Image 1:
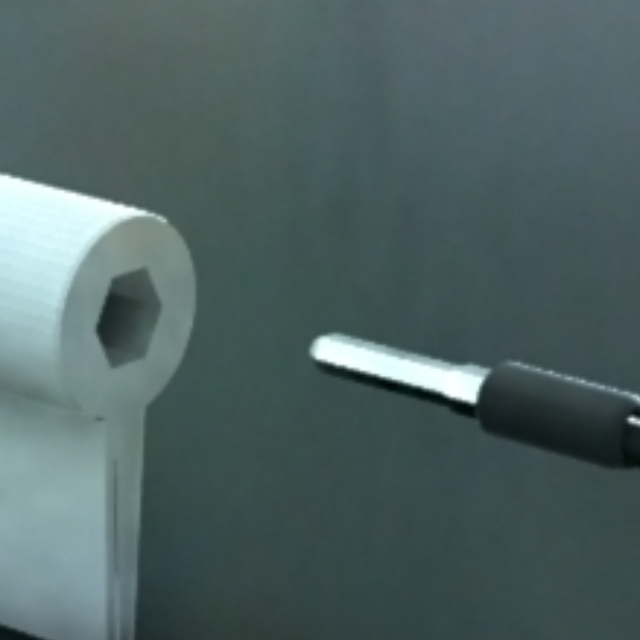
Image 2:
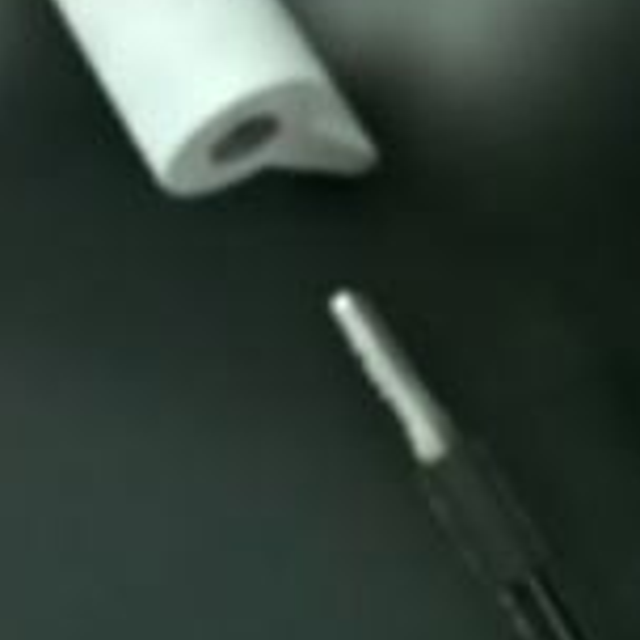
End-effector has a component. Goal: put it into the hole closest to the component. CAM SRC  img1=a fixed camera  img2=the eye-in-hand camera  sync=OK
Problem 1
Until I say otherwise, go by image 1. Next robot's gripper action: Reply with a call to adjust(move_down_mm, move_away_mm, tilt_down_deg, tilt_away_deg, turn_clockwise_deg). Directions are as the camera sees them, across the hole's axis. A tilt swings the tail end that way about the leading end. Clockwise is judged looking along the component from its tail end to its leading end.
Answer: adjust(1.8, 0.0, 0, 0, 0)
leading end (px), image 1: [318, 350]
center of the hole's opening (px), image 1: [128, 317]
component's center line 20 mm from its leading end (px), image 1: [490, 397]
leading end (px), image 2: [344, 297]
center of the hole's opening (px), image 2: [246, 138]
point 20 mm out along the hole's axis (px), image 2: [332, 279]
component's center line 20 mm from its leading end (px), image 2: [440, 454]
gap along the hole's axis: 2.28 cm
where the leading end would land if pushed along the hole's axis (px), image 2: [243, 132]
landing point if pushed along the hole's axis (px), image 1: [133, 300]

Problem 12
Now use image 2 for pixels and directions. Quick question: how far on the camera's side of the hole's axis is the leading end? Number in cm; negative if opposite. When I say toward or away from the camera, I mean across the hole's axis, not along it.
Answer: 0.18

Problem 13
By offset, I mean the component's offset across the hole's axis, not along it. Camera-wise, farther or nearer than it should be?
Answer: Nearer
